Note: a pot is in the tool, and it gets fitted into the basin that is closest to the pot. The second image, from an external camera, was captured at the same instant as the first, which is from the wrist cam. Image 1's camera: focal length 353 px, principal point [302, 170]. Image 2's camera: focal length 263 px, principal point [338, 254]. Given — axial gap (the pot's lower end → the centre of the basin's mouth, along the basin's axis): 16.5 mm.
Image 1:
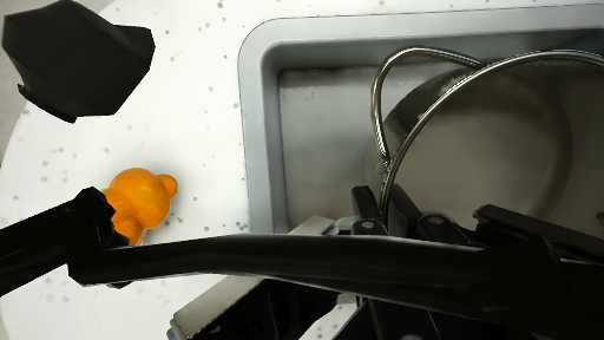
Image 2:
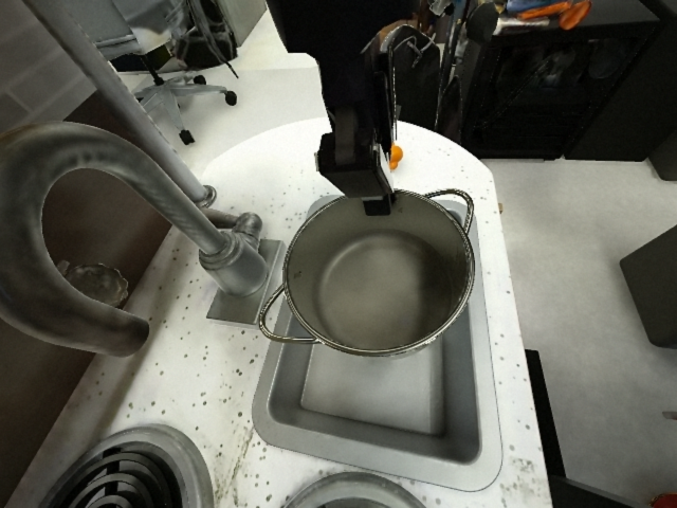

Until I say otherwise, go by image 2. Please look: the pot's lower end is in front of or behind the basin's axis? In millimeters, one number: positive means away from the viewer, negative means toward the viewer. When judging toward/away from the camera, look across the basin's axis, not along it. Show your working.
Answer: Image 2: leading end at [380, 292], basin at [378, 297]
Image 1: leading end at [457, 166], basin at [443, 164]
Let g be the gap along the axis, d the offset away from image 2's camera, and s the offset to the right in image 2
s ≈ 0.9 mm
In image 2 it looks 5.0 mm out along the axis: 0.37 g + 0.93 d = 5.0
In image 1 it looks 8.1 mm out along the axis: 0.46 g - 0.8 d - 0.39 s = 8.1
Solving: g = 16.4 mm, d = -1.1 mm
Answer: -1.1

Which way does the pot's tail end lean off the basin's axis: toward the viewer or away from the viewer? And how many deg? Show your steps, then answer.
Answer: If it were straight, the pot would be seen about 23° from end-on
It's seen about 24° from end-on
Its tail end leans 24 - 23 = 1° away from the viewer, so its leading end points toward the viewer
Answer: 1° away

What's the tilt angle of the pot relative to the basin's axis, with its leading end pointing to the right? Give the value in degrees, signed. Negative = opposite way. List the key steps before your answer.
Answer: Leading end at [380, 292]
50 mm back along its center line: [373, 264]
If it were straight, that would be at [381, 265]
The difference has a component of 8.0 px to the left
At about 1.39 px/mm, that's 8.0 / 1.39 = 5.8 mm
Its tail end leans asin(5.8 / 50) = 7° that way, so its leading end points to the right
Answer: 7

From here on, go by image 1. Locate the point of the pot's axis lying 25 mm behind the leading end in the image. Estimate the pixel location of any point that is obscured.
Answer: [480, 180]

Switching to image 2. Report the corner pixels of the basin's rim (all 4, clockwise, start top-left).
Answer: [320, 202], [461, 209], [483, 469], [262, 420]

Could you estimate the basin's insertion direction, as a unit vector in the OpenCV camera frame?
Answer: [0.12, 0.51, 0.85]

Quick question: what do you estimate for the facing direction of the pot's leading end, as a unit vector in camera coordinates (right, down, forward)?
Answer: [0.23, 0.52, 0.82]

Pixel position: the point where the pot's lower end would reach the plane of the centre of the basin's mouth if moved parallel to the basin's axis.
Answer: [379, 298]

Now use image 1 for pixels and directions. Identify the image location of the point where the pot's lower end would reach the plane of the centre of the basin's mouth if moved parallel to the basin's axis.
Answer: [444, 162]
